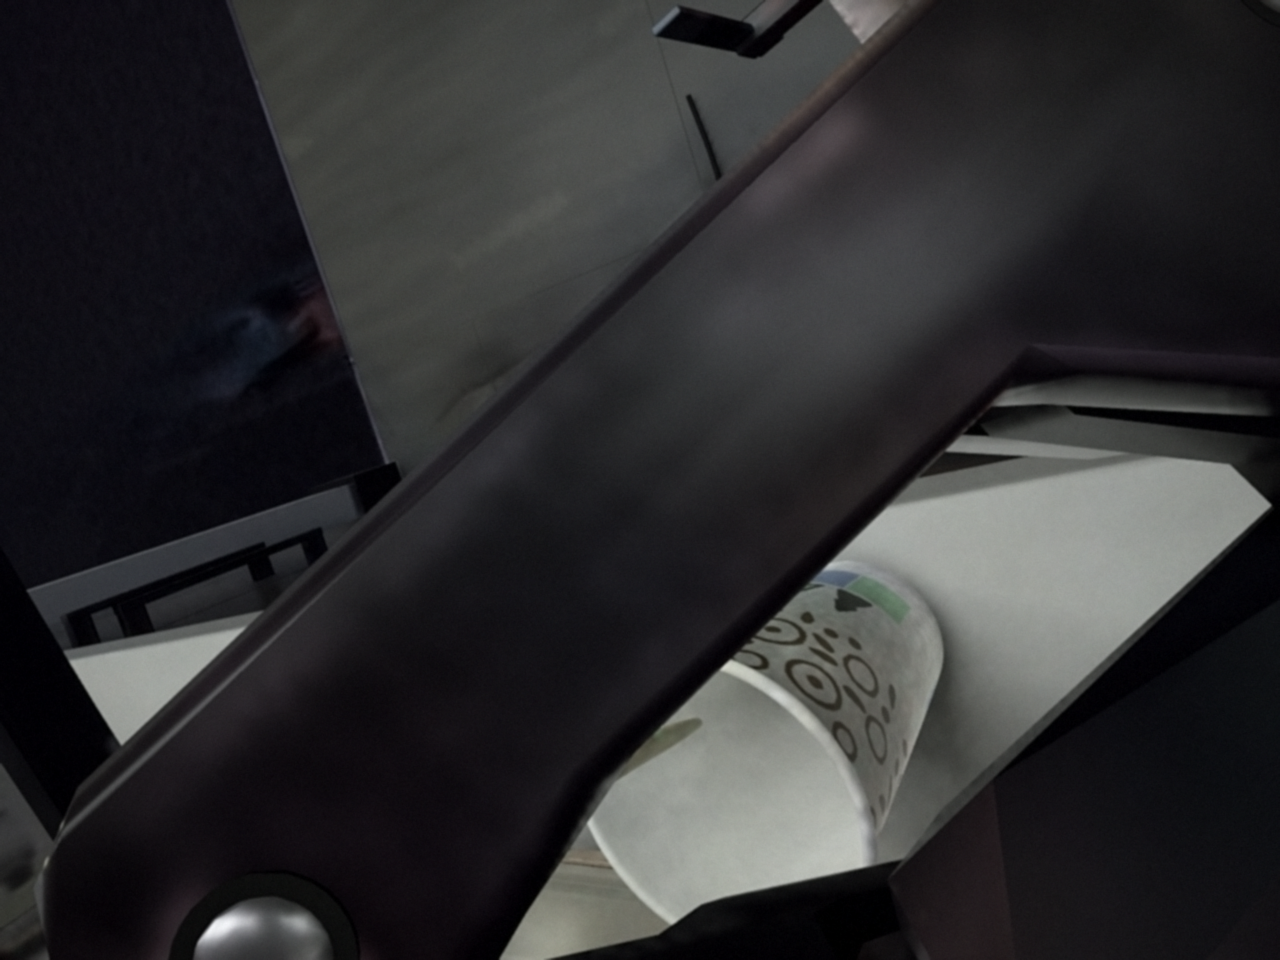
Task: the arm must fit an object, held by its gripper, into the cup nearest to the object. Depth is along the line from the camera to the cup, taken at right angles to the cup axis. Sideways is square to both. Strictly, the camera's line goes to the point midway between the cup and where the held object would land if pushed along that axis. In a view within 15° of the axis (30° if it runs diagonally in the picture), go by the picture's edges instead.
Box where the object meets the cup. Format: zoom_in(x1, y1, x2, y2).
zoom_in(360, 200, 1120, 960)
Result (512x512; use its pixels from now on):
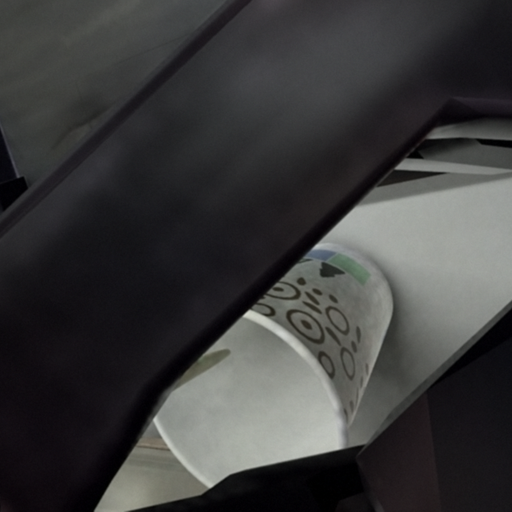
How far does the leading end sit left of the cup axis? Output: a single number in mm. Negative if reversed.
17.1
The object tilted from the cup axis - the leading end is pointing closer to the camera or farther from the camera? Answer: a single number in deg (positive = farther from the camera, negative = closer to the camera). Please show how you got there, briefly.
Leading end at (227, 352)
50 mm back along its center line: (187, 381)
If it were straight, that would be at (150, 426)
The difference has a component of 47.1 px closer to the camera
At about 2.3 px/mm, that's 47.1 / 2.3 = 20.5 mm
Its tail end leans asin(20.5 / 50) = 24° that way, so its leading end points farther from the camera
Answer: 24
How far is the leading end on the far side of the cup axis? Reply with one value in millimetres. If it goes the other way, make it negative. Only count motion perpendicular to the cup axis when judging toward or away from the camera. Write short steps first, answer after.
Leading end at (227, 352), cup at (235, 411)
Gap along the axis ≈ 4.5 mm
Pushed straight in, it lands at (233, 346)
Its miss has a component of 43.8 px closer to the camera
Scale that way ≈ 1.96 px/mm
Offset = 43.8 / 1.96 = 22.3 mm
Answer: -22.3
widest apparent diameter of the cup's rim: 222 px
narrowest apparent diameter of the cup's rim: 156 px
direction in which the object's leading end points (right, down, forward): [0.30, 0.06, 0.95]
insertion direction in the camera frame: [0.53, -0.26, 0.81]
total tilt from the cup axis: 24°
